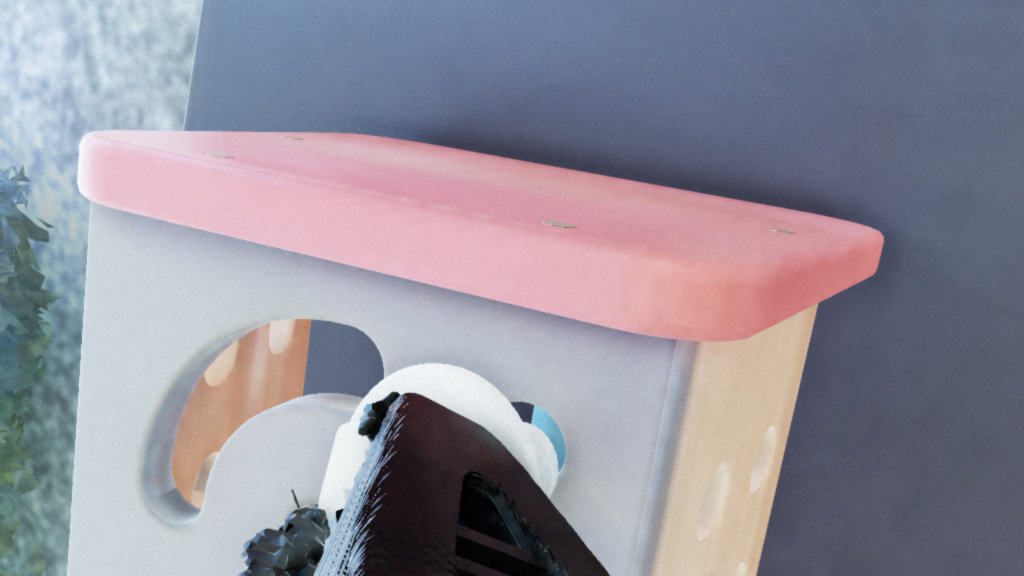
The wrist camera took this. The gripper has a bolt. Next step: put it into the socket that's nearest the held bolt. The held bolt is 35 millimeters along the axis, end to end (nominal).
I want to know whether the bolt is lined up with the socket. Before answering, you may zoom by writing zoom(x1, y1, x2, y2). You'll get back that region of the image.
zoom(420, 346, 650, 576)
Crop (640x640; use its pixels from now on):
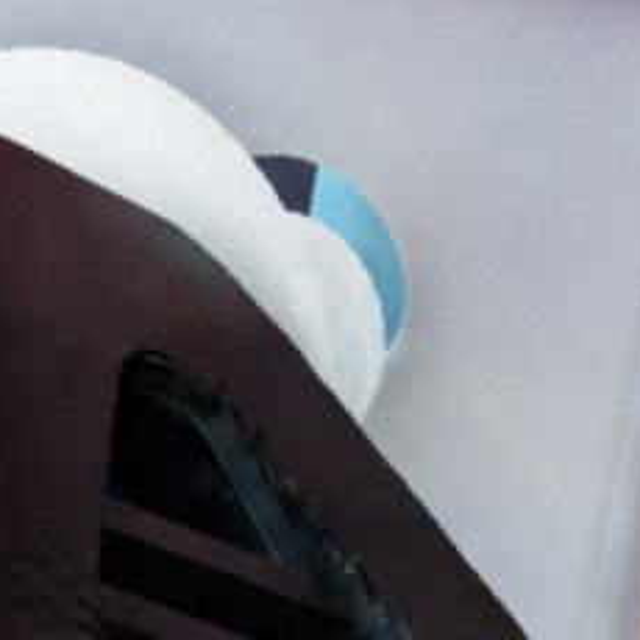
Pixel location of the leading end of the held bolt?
[294, 331]
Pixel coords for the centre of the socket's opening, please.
[280, 282]
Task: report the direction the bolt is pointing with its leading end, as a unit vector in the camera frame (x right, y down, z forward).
[0.54, 0.06, 0.84]
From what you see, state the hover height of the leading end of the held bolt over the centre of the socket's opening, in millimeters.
6 mm
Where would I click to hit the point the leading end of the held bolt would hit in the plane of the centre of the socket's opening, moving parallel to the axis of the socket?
[330, 302]
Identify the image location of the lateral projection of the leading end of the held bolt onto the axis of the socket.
[243, 310]
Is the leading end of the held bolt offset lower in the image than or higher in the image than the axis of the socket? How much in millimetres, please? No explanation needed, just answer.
Lower, 1 mm
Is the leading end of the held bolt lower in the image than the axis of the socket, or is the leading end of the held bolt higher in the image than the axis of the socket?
Lower
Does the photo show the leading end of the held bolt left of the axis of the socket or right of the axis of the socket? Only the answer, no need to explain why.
Right
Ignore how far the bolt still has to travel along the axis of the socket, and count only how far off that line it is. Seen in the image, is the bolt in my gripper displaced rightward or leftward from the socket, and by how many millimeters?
Rightward, 3 mm
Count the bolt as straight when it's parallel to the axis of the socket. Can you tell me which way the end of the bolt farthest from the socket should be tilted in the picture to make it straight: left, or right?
Right
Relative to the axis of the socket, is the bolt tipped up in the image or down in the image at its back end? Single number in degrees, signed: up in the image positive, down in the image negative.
10
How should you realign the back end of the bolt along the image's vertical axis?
Tilt it down
